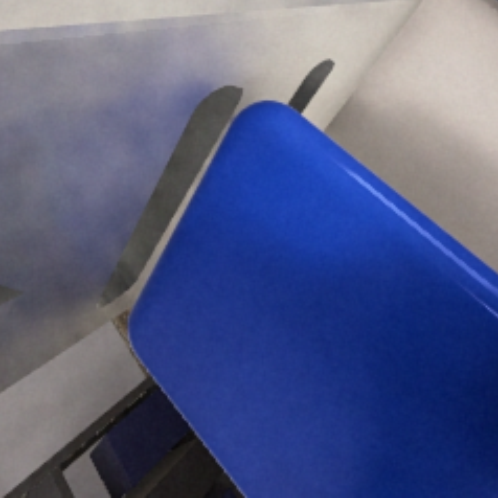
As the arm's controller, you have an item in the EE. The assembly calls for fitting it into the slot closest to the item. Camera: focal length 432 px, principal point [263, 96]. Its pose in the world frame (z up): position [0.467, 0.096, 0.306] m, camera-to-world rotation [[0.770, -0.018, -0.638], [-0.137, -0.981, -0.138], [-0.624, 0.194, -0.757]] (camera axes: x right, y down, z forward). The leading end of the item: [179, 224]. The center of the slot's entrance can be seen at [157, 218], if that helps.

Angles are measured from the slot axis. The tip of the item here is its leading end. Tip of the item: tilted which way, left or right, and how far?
6° to the left

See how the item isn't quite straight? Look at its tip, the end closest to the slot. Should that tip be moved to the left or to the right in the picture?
Right

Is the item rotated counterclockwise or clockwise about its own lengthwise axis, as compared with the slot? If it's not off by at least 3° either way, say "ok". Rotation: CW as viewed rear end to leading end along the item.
clockwise

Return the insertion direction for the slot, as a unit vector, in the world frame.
[-0.72, 0.70, 0.00]

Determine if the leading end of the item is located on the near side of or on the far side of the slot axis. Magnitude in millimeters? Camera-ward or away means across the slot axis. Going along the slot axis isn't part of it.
0 mm

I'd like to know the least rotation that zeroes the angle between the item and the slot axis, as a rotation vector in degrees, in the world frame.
[-3, -3, -5]

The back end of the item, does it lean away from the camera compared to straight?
No

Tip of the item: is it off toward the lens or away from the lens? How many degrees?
Away from the lens, 2°
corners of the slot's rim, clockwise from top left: [203, 92], [252, 79], [131, 289], [92, 314]
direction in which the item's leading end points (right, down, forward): [-0.72, -0.59, 0.35]
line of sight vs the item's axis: 73°
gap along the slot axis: 4 mm
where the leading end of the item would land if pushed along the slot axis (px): [168, 209]
